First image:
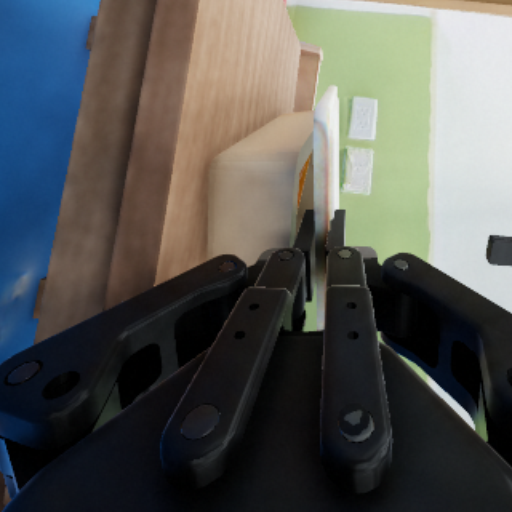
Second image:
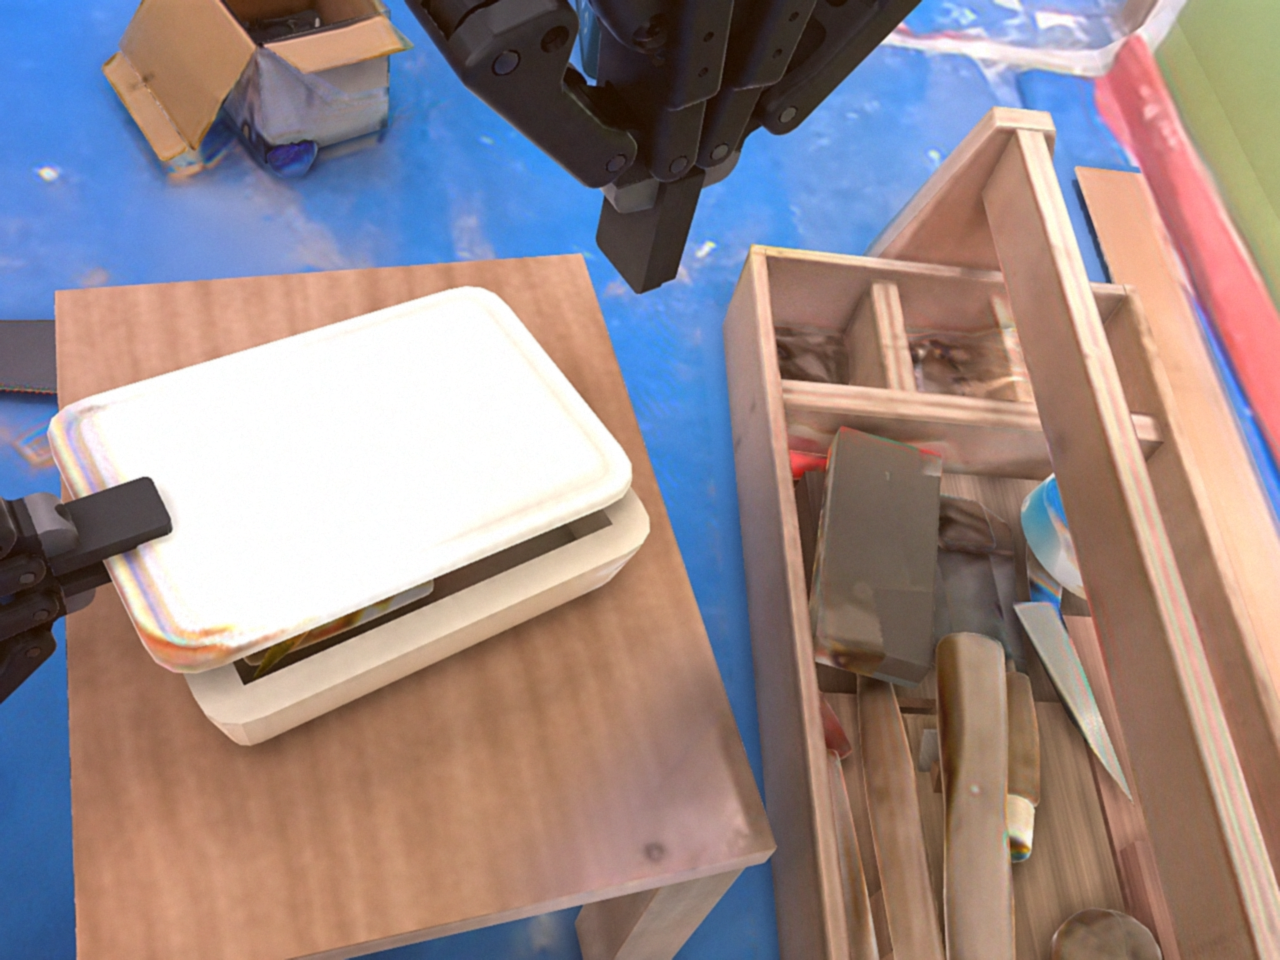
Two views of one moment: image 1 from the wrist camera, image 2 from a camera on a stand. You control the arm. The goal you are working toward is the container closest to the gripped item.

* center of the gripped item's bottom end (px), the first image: [326, 181]
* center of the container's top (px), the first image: [312, 201]
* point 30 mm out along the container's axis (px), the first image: [354, 205]
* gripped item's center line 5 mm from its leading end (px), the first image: [333, 181]
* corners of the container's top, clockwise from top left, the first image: [329, 106], [318, 221], [279, 385], [295, 154]
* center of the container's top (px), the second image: [384, 502]
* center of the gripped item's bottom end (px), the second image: [350, 457]
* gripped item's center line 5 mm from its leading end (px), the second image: [350, 447]
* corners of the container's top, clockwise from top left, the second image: [85, 466], [516, 319], [666, 536], [212, 741]
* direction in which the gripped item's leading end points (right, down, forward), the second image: [-0.16, 0.64, 0.75]
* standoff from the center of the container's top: 0.0089 m
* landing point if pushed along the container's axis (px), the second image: [350, 471]
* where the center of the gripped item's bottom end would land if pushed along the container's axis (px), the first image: [313, 180]
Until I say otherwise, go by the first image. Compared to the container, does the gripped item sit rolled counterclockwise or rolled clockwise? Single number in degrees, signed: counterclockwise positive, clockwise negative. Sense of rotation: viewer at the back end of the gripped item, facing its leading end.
+0.5
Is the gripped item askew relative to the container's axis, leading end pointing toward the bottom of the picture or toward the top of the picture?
down
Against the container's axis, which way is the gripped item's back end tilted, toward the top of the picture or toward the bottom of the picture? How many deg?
up, 6.0°
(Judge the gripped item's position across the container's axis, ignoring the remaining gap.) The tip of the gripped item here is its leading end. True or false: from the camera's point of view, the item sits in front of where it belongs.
True
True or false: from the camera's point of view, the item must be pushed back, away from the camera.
True
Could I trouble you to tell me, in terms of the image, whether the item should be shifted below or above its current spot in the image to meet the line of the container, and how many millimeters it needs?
Below, 14.1 mm
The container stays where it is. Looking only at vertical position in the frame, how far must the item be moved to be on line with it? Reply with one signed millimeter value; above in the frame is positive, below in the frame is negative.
-14.1 mm
